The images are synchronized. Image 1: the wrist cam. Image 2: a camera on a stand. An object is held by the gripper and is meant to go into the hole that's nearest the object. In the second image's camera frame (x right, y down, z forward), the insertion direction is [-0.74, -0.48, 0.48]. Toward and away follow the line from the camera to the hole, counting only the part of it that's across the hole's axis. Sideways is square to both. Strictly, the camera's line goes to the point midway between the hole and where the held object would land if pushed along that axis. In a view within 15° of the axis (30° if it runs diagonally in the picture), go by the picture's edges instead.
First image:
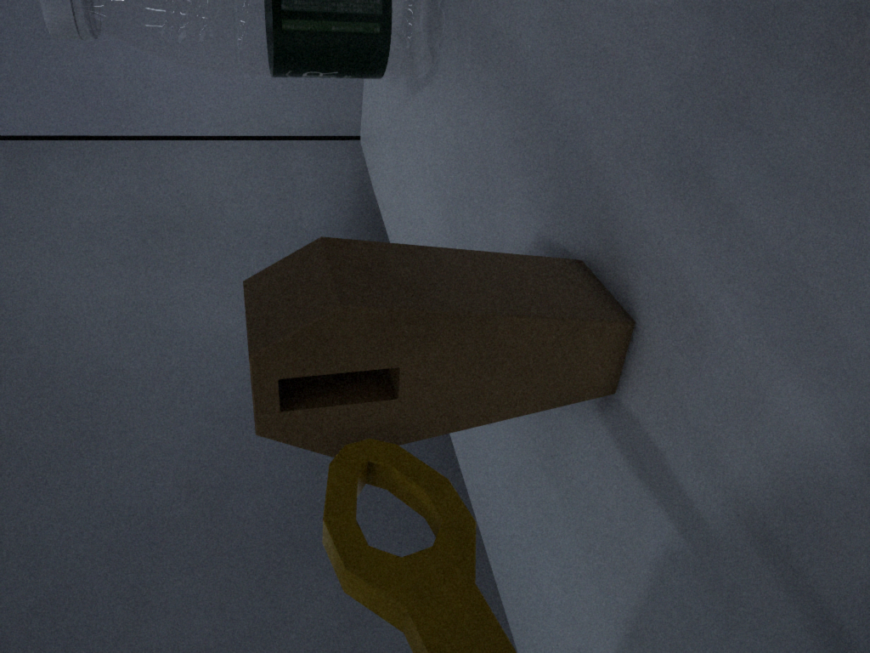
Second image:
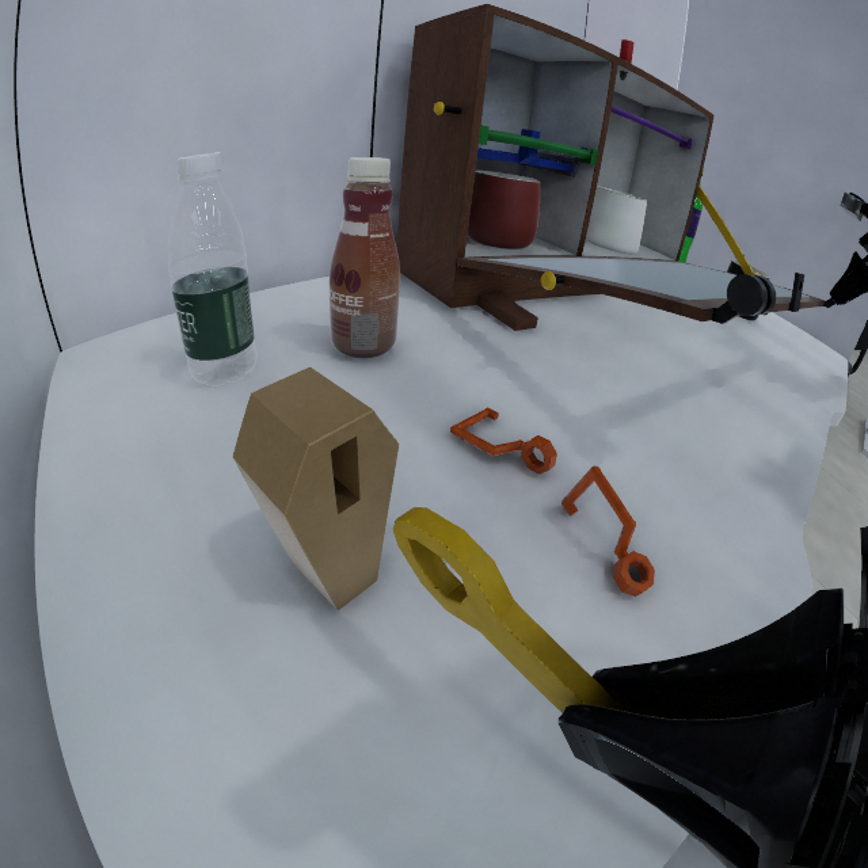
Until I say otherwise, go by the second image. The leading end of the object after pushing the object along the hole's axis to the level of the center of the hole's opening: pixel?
[350, 474]
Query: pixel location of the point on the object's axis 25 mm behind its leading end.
[459, 577]
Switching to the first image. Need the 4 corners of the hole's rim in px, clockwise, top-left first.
[278, 379], [400, 367], [398, 399], [280, 412]
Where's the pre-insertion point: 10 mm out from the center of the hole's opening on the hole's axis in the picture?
[346, 415]
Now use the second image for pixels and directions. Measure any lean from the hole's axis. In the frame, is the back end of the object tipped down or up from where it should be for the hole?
down
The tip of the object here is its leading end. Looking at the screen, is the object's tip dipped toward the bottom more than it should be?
No
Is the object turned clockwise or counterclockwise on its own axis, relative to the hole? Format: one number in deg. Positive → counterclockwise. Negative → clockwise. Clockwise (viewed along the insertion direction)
-1.0
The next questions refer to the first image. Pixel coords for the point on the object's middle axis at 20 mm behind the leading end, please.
[393, 521]
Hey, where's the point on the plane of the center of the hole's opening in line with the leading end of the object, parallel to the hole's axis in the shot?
[339, 383]
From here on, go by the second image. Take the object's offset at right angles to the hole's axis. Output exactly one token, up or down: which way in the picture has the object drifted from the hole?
up
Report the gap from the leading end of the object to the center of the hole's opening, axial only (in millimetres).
25
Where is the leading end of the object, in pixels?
[403, 517]
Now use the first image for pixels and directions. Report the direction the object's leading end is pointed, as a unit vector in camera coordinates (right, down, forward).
[-0.45, -0.57, 0.69]
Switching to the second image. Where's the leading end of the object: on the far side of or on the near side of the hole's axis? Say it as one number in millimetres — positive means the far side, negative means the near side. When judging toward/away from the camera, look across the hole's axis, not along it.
1
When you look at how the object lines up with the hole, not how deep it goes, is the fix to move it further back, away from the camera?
No
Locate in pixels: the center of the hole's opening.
[346, 477]
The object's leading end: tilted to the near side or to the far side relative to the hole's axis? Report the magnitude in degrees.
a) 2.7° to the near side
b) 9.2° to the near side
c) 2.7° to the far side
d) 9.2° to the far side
b
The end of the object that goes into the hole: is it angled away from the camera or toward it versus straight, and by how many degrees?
Toward the camera, 9.2°
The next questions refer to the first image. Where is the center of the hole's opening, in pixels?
[340, 389]
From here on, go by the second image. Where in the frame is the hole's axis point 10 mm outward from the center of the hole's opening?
[366, 494]
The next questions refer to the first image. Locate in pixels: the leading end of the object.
[356, 453]
